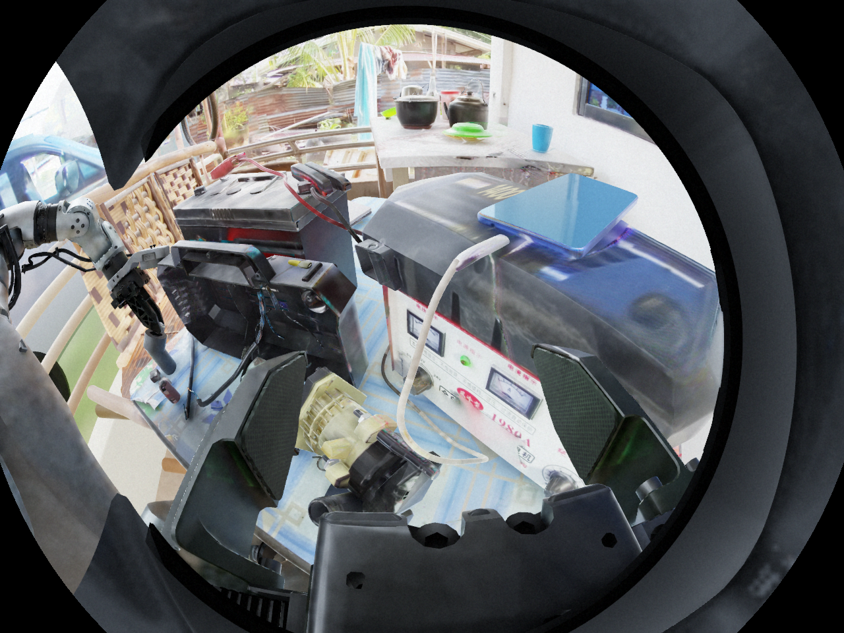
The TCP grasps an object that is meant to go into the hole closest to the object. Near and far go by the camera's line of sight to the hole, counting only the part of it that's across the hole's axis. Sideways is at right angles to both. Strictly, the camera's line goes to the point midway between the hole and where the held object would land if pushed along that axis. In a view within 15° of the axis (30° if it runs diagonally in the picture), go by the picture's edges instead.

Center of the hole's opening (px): (156, 333)
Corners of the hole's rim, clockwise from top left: (148, 332), (156, 330), (163, 335), (155, 337)
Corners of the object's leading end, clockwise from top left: (150, 328), (158, 327), (164, 333), (156, 333)
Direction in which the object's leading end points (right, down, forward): [-0.43, 0.90, 0.04]
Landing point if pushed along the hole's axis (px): (157, 333)
